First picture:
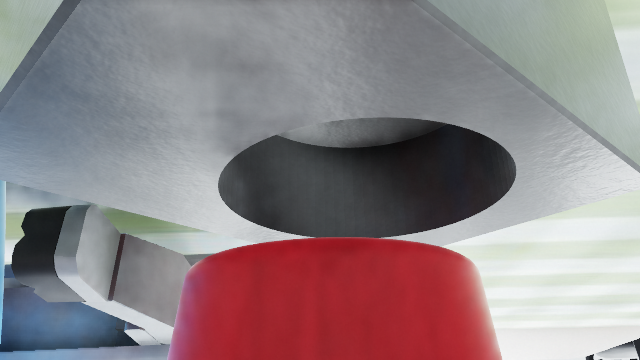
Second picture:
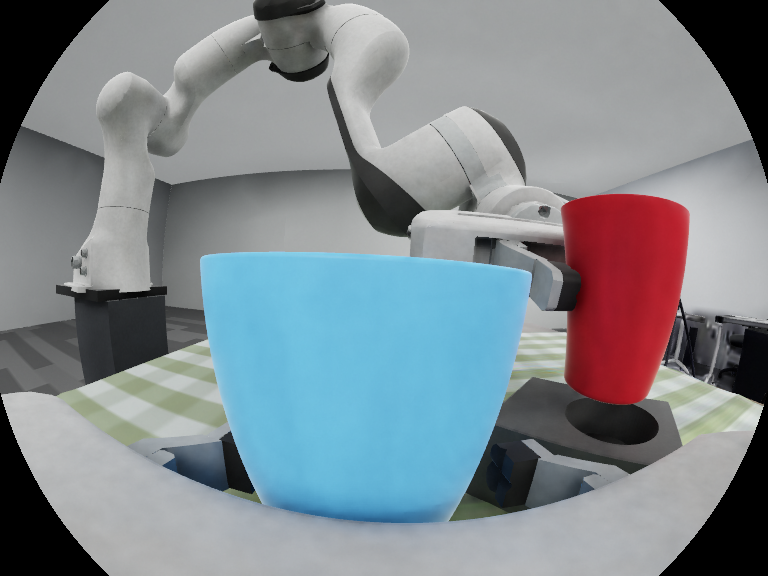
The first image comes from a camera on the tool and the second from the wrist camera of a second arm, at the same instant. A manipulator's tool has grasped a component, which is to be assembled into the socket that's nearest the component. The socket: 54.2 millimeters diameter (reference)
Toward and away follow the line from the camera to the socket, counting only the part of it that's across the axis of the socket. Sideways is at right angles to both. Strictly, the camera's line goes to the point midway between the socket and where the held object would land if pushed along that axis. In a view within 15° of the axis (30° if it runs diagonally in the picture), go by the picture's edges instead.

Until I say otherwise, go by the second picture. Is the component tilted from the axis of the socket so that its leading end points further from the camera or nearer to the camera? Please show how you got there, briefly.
If it were straight, the component would be seen about 72° from end-on
It's seen about 70° from end-on
Its rear end leans 72 - 70 = 2° nearer to the camera, so its leading end points further from the camera
=> Further

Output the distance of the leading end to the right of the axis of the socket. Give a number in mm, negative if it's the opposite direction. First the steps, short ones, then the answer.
Leading end at [605, 384], socket at [612, 417]
Gap along the axis ≈ 16.4 mm
Pushed straight in, it lands at [597, 415]
Its miss has a component of 14.9 px to the left
Scale that way ≈ 1.77 px/mm
Offset = 14.9 / 1.77 = 8.4 mm
=> -8.4

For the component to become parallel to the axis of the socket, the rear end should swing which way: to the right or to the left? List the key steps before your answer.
Leading end at [605, 384]
50 mm back along its center line: [624, 281]
If it were straight, that would be at [620, 280]
The difference has a component of 3.6 px to the right
At about 1.92 px/mm, that's 3.6 / 1.92 = 1.9 mm
Its rear end leans asin(1.9 / 50) = 2° that way, so its leading end points to the left
=> Left
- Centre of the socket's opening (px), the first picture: [364, 192]
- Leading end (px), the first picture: [331, 272]
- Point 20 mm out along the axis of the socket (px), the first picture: [370, 299]
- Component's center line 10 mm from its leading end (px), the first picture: [332, 334]
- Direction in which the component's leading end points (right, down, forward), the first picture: [-0.02, -0.93, 0.37]
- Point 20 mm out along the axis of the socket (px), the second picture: [623, 380]
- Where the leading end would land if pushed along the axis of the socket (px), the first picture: [328, 182]
